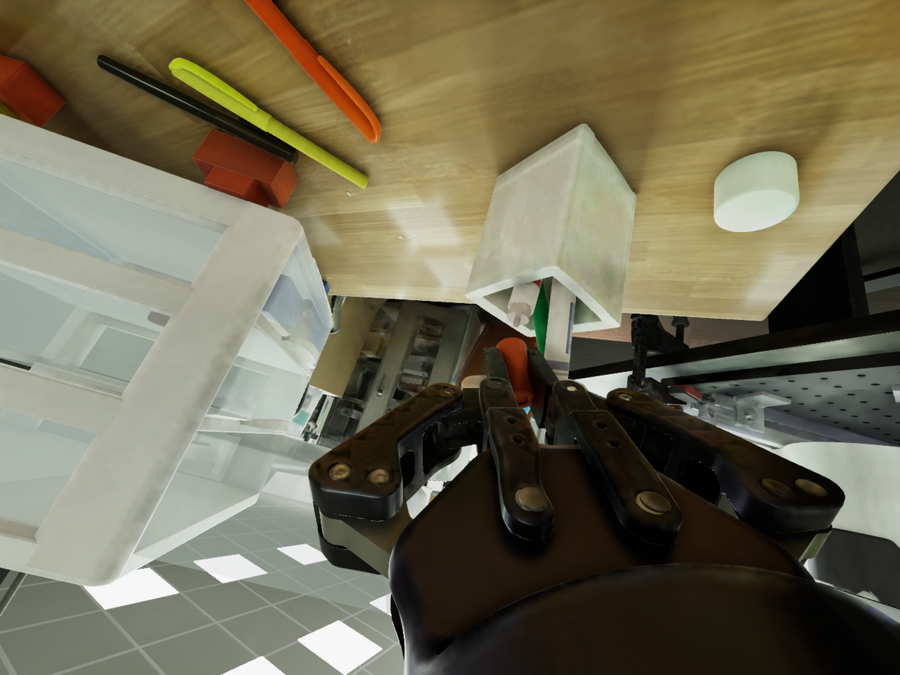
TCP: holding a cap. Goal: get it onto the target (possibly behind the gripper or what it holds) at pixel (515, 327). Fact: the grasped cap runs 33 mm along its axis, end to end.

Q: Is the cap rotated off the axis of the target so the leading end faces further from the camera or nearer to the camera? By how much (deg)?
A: Further, 27°
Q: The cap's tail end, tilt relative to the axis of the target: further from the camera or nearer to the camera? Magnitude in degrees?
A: Nearer, 27°
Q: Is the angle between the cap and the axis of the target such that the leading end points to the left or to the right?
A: Left
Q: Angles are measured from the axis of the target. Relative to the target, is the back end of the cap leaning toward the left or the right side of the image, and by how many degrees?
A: Toward the right side, 15 degrees
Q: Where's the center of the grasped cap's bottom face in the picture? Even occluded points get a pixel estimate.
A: [510, 348]
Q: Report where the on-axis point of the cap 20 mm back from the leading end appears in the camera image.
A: [515, 377]
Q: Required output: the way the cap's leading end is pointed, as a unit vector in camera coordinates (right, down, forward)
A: [0.02, -0.68, 0.73]
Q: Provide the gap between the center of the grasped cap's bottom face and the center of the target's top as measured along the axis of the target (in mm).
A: 12 mm
